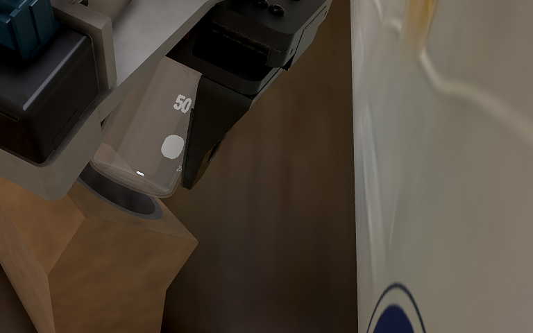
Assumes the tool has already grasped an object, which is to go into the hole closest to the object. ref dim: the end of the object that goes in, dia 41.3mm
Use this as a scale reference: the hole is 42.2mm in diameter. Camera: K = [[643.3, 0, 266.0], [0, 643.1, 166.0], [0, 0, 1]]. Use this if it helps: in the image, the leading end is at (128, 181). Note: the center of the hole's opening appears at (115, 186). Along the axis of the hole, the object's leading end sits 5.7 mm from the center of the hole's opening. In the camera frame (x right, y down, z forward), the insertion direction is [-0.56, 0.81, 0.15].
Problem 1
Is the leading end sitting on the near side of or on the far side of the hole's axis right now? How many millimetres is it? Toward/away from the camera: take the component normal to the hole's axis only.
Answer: near side, 1 mm
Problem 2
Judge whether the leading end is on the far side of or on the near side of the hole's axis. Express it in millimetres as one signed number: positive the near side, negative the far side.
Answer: 1
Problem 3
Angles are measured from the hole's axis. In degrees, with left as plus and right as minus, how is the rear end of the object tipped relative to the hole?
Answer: +8°
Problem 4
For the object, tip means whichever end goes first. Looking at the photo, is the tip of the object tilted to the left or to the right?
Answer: To the right.
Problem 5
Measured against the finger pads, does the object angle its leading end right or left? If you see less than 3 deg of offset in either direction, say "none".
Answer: none
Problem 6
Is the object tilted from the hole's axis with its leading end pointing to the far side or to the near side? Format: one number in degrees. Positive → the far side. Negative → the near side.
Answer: -7
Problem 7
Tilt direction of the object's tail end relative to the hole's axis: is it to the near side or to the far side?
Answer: far side
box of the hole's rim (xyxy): [73, 159, 155, 214]
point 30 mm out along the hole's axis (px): (150, 132)
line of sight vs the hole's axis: 73 deg
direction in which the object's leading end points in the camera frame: [-0.43, 0.90, 0.05]
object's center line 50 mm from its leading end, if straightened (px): (189, 89)
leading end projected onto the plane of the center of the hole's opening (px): (122, 191)
